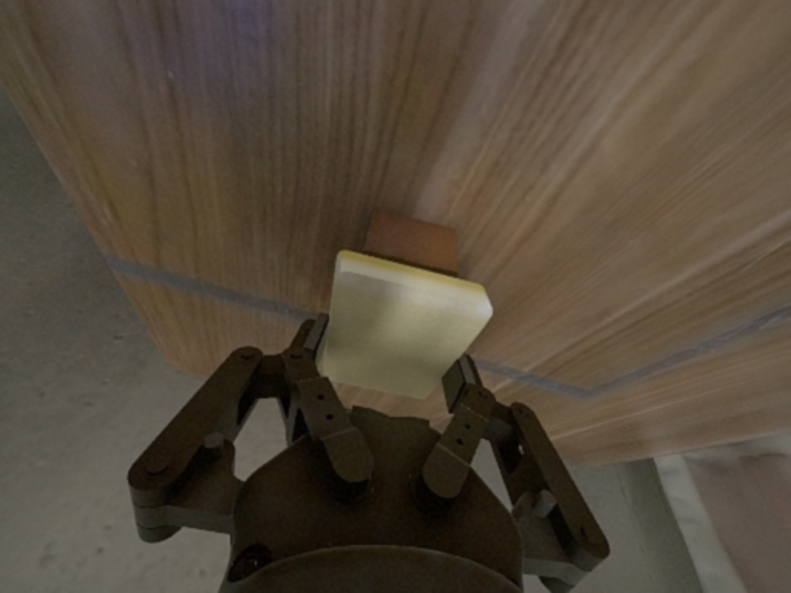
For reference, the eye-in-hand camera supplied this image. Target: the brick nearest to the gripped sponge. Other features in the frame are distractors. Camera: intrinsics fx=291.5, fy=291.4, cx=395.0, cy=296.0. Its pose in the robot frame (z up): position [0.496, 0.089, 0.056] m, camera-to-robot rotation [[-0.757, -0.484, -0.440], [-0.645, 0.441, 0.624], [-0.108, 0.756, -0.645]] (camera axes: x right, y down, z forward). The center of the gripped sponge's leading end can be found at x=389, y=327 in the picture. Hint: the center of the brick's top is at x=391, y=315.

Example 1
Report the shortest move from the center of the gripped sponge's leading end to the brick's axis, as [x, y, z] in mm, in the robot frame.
[-5.1, 7.0, 0.0]

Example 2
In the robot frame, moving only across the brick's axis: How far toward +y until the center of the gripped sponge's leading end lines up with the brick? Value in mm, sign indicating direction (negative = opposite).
7.0

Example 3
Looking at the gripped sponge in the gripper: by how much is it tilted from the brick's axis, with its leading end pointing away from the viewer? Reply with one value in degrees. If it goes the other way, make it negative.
3

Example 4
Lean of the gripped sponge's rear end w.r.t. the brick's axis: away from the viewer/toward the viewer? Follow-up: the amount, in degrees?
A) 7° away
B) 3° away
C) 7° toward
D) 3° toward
D

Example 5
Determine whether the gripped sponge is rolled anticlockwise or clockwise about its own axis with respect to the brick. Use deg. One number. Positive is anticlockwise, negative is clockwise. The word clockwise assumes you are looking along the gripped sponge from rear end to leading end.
-1

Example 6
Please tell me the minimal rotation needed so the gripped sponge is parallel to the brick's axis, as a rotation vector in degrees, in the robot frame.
[-2, -1, 0]

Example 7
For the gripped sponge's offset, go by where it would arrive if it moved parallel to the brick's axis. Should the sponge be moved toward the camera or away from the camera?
away from the camera

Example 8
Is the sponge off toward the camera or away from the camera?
toward the camera

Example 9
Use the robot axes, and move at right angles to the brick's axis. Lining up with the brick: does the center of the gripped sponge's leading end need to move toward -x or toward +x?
-x

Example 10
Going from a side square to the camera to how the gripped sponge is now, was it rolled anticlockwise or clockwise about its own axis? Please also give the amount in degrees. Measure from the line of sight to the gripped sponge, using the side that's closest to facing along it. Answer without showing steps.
clockwise, 9°

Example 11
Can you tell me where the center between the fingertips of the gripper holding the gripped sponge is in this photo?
x=388, y=340

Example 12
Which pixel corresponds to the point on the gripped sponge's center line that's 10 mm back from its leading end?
x=388, y=341

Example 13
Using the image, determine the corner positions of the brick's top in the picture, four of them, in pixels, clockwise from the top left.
x=362, y=248, x=460, y=272, x=410, y=359, x=345, y=345

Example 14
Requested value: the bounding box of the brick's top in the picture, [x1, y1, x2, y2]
[345, 248, 460, 359]

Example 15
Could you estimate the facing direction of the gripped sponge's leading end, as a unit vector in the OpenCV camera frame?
[0.10, -0.73, 0.68]

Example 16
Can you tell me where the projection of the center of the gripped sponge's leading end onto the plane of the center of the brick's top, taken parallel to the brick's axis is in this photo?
x=392, y=307

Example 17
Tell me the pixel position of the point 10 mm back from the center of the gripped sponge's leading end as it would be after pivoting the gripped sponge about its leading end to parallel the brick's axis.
x=387, y=341
